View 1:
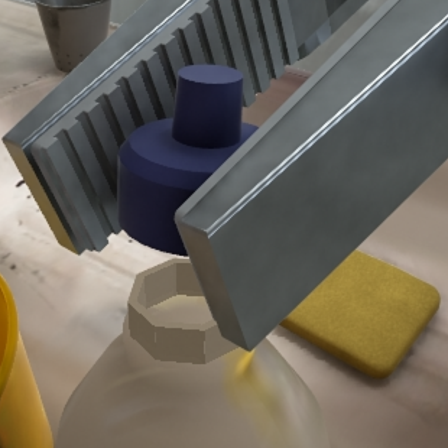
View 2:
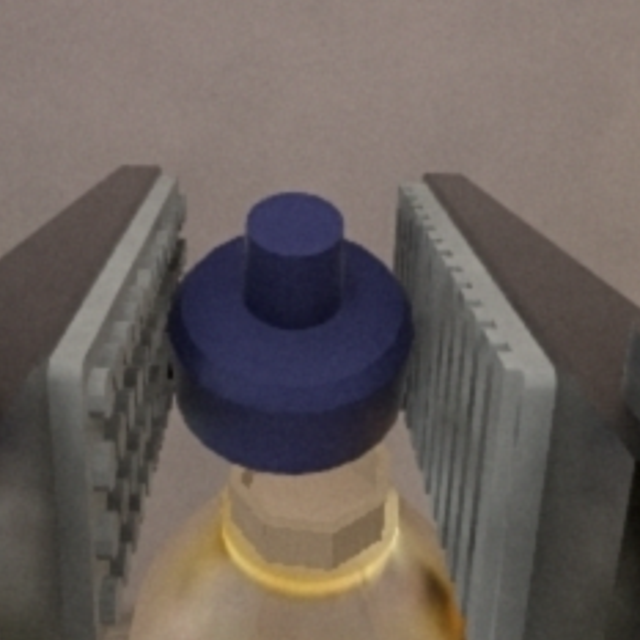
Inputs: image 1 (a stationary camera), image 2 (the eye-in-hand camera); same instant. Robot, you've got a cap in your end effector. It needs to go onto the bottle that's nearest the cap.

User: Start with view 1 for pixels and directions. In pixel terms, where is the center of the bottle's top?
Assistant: [188, 291]
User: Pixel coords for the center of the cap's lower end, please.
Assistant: [201, 217]
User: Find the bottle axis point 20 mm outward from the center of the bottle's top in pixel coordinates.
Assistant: [185, 183]
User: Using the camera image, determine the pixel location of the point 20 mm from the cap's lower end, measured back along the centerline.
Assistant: [209, 87]
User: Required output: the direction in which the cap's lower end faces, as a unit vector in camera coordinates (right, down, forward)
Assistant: [-0.04, 0.88, 0.47]
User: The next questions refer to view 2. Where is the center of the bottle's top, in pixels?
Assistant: [311, 466]
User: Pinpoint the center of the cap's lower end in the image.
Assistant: [289, 377]
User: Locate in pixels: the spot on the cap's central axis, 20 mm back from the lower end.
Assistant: [294, 239]
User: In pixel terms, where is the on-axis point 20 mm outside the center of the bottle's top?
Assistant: [314, 338]
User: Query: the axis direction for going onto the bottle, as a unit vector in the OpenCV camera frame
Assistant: [-0.01, 0.79, 0.62]
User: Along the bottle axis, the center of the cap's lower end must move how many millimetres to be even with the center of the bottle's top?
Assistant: 15 mm
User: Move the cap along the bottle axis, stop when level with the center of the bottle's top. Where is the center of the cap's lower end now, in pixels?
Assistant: [289, 469]
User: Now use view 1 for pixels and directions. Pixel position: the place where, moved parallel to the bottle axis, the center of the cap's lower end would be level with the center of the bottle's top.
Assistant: [202, 296]
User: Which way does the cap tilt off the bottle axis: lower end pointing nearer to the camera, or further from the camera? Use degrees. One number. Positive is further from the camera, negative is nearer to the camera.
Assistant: -6
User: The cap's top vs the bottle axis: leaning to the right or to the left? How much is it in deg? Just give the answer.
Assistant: Right, 4 degrees
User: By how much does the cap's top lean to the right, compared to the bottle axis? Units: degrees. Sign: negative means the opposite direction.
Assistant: 4
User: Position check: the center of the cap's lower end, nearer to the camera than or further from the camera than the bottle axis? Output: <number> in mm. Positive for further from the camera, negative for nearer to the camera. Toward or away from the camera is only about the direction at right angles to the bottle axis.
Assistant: -1
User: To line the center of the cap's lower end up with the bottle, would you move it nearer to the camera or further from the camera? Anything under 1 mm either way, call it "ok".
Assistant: Further
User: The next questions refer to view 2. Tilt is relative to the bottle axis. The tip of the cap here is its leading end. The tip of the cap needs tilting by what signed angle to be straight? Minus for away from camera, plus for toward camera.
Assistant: +7°
